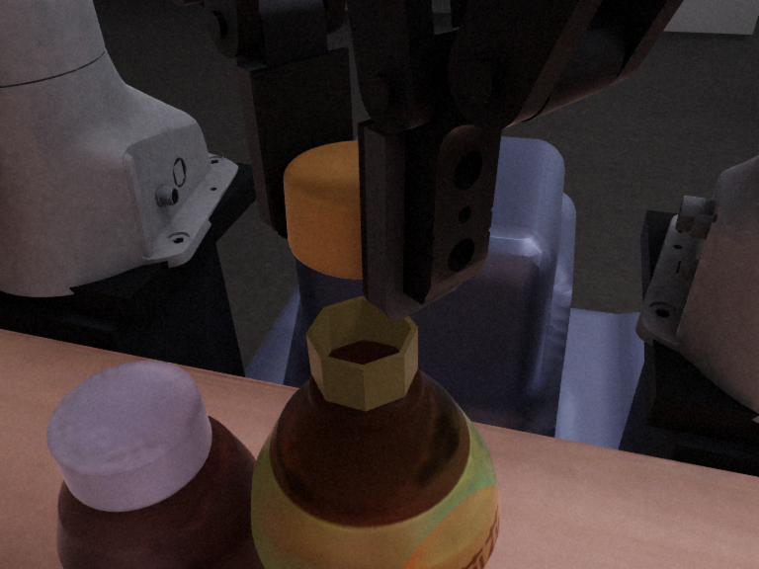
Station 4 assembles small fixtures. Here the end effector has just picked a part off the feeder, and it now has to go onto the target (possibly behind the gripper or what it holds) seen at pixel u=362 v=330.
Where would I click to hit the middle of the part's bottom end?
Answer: (362, 240)

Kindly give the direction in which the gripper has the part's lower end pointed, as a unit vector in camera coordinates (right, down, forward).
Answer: [-0.01, 0.82, 0.57]

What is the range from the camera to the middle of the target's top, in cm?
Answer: 14.7 cm

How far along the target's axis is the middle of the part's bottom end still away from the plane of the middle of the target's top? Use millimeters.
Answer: 23.5 mm

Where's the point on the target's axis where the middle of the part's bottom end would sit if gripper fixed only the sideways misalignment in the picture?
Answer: (356, 244)

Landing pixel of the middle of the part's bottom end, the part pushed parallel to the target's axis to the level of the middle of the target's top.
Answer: (367, 325)

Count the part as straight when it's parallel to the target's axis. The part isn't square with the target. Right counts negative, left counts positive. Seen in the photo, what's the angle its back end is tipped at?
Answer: -2°

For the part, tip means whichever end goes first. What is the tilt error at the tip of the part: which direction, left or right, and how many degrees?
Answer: Left, 2°

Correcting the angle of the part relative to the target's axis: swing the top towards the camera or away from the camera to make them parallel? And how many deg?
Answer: Towards, 2°

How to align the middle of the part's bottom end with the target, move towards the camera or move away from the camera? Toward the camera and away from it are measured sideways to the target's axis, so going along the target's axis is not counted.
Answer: Towards

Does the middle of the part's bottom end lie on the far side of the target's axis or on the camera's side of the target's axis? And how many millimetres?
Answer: Far side, 1.5 mm
